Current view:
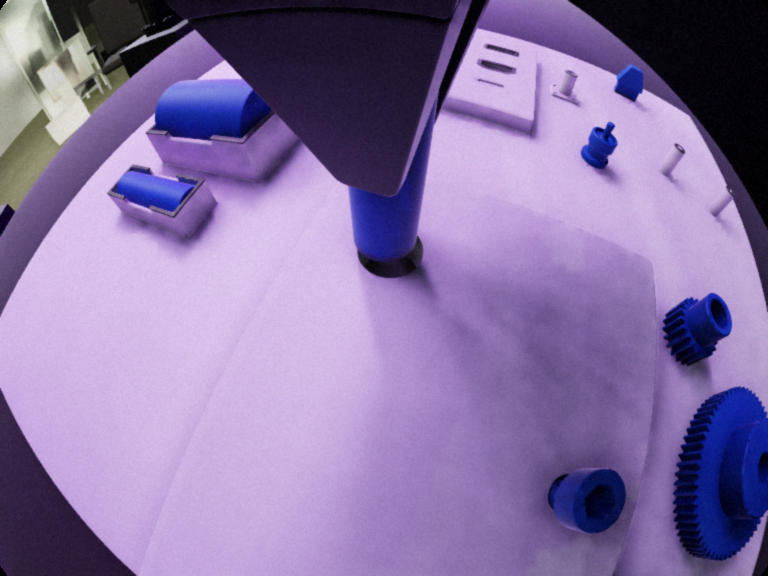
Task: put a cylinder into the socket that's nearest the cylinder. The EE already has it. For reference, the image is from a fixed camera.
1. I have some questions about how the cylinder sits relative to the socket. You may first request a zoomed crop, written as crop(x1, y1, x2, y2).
crop(330, 200, 460, 330)
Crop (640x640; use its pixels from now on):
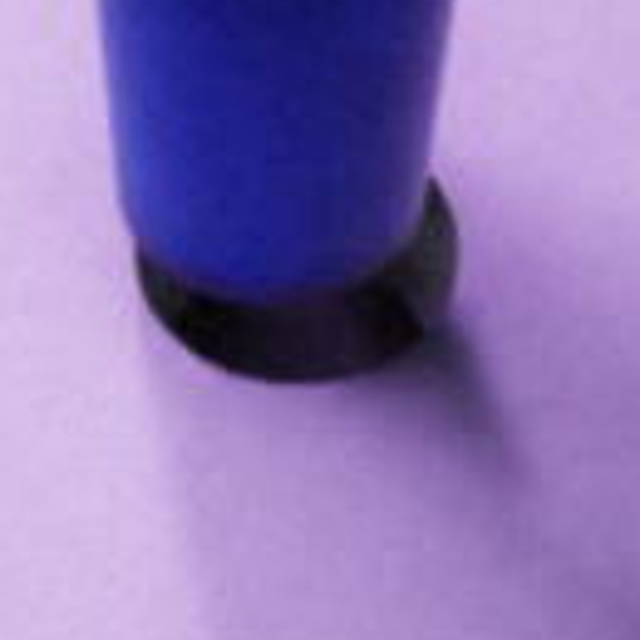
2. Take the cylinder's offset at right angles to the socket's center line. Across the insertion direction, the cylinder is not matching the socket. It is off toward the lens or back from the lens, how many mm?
Back from the lens, 2.5 mm.
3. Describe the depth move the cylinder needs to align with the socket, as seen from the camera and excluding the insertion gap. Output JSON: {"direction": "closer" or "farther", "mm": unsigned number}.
{"direction": "closer", "mm": 2.5}
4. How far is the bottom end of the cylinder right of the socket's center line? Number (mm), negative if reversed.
-1.4
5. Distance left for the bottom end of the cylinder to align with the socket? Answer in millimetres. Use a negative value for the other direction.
-1.4
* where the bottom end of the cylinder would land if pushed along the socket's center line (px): (270, 204)
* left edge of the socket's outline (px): (135, 243)
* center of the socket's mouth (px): (297, 242)
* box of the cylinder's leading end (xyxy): [115, 63, 423, 310]
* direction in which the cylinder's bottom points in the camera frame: [-0.01, 0.47, 0.88]
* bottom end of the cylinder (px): (270, 180)
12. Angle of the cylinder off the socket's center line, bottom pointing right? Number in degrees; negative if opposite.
-1.3
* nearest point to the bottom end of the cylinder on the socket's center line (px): (297, 218)
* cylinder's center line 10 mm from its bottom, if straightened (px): (268, 52)
